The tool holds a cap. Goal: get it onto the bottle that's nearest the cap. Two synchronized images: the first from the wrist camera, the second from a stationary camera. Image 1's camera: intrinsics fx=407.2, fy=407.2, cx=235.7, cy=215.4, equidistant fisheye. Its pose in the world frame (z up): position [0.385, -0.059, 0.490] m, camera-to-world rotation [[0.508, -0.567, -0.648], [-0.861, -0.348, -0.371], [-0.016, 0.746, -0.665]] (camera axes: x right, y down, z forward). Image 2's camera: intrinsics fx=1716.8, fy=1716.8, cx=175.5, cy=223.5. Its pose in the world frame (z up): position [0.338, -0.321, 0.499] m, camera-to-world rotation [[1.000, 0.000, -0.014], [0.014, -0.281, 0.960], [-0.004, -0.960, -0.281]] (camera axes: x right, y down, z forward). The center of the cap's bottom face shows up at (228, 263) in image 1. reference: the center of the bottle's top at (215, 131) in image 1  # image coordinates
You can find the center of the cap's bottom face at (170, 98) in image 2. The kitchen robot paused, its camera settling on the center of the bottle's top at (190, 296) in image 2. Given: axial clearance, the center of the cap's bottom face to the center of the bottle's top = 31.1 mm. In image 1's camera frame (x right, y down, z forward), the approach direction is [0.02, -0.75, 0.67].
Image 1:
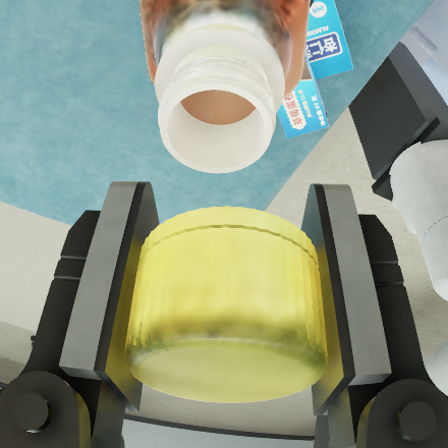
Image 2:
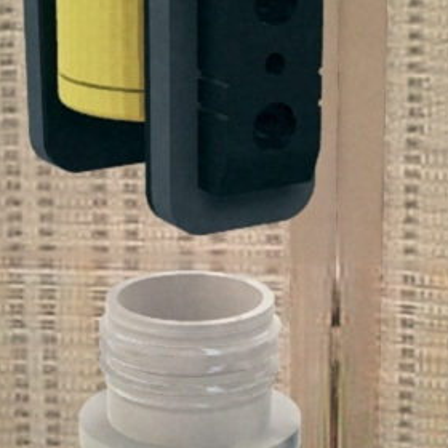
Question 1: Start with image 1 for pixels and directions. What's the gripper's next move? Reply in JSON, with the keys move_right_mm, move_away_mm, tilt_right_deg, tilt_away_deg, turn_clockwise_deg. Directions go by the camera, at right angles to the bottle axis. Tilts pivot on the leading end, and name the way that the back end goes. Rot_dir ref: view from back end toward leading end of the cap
{"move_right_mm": -4.0, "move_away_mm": -5.0, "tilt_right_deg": 0, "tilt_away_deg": 0, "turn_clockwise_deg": 0}
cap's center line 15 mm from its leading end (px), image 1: (226, 341)
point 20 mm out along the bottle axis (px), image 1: (210, 196)
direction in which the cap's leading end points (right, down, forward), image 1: [0.01, -0.75, 0.66]
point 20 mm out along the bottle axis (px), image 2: (189, 164)
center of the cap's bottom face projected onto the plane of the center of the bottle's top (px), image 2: (171, 309)
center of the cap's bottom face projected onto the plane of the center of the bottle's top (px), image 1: (232, 150)
